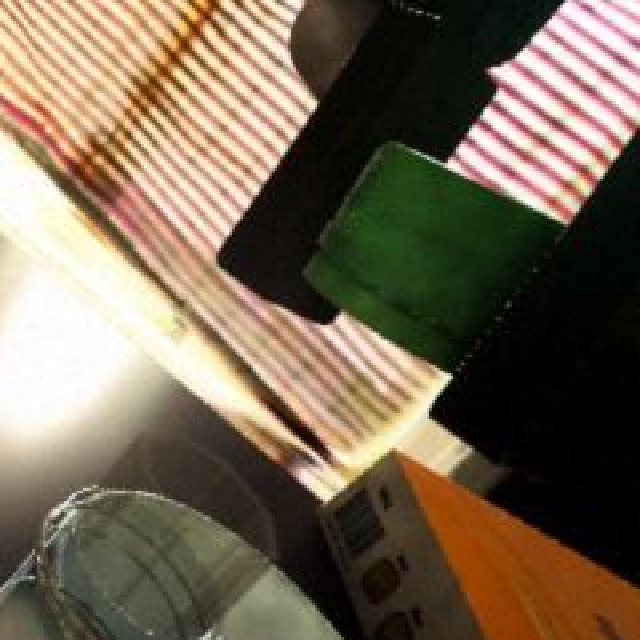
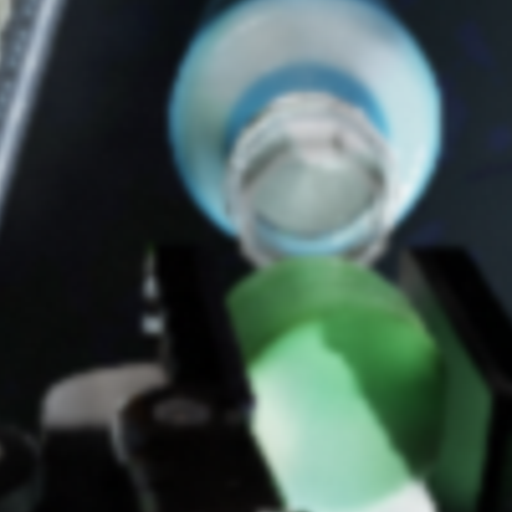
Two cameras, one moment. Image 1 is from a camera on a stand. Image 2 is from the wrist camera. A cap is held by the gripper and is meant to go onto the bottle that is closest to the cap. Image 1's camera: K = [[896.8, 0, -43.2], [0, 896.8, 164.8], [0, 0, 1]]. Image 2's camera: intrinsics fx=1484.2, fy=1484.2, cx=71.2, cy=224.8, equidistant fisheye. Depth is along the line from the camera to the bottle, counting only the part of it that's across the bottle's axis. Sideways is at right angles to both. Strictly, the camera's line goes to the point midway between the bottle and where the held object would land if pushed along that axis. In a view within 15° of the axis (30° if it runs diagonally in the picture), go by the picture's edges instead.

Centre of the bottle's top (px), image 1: [208, 493]
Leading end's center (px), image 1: [403, 330]
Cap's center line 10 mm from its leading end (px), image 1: [451, 256]
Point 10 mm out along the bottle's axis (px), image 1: [258, 436]
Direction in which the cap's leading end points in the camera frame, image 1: [-0.43, 0.87, 0.22]
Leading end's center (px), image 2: [308, 357]
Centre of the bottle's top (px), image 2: [314, 222]
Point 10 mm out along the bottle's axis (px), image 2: [315, 242]
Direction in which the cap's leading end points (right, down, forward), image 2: [-0.03, -0.27, 0.96]
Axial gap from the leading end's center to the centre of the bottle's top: 29.0 mm
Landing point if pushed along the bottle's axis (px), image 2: [305, 282]
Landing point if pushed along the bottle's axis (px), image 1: [250, 496]

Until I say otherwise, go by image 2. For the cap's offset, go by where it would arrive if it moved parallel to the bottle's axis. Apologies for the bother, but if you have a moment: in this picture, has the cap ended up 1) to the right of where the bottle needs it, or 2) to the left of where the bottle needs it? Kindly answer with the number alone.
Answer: 2

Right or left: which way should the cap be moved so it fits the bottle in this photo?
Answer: right

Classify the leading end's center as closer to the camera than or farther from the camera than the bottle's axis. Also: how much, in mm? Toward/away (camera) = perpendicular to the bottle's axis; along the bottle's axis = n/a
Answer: 8.3 mm farther

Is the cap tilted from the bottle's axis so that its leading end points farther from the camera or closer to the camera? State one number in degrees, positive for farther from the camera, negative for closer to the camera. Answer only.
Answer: -2

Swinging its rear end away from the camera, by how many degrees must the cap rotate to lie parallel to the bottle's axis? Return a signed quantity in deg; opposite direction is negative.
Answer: -2

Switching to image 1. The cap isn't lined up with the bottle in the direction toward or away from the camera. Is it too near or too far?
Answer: Too far

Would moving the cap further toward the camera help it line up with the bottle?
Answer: Yes
